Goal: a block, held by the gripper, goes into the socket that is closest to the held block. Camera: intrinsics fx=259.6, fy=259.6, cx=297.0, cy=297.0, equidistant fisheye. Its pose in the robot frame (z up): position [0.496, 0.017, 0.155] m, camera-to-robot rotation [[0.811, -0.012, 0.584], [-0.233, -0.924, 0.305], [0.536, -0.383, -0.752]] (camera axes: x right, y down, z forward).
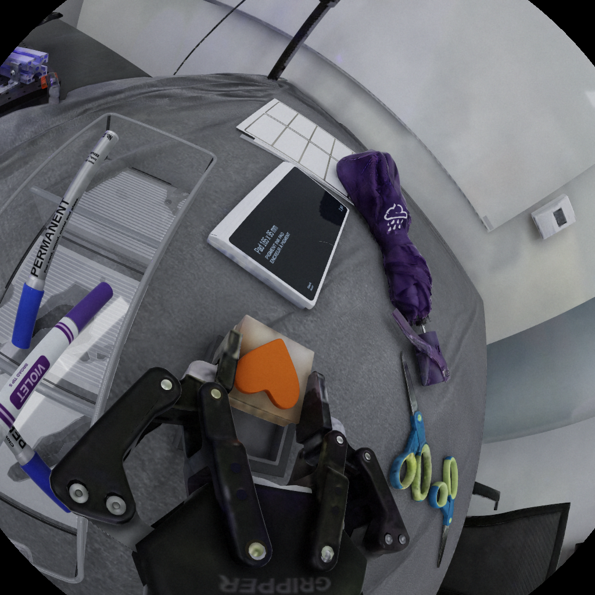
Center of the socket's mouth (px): (251, 419)
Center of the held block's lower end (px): (257, 376)
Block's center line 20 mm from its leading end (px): (274, 368)
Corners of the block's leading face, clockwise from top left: (234, 326), (298, 360), (283, 427), (206, 395)
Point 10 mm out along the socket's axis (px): (257, 419)
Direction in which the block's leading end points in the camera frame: [-0.56, 0.47, 0.68]
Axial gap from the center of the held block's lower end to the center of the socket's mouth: 26 mm
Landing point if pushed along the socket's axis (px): (242, 381)
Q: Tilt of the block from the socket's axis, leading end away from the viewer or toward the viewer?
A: Toward
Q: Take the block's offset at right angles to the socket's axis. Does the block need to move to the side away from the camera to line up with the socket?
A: Yes
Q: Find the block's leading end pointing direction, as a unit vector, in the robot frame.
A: [-0.07, -0.10, -0.99]
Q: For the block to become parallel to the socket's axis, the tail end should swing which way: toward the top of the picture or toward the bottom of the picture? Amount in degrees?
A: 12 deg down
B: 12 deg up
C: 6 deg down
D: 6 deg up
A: C
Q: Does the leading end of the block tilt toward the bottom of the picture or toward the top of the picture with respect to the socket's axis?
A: Down
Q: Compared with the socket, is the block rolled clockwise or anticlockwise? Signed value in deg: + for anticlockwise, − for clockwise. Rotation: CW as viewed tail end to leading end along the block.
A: -3
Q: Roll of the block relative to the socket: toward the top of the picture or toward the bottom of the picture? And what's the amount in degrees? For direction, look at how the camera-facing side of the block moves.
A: Up, 3 deg
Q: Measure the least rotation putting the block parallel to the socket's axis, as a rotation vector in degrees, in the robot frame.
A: [6, -4, 0]
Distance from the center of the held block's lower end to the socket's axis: 28 mm
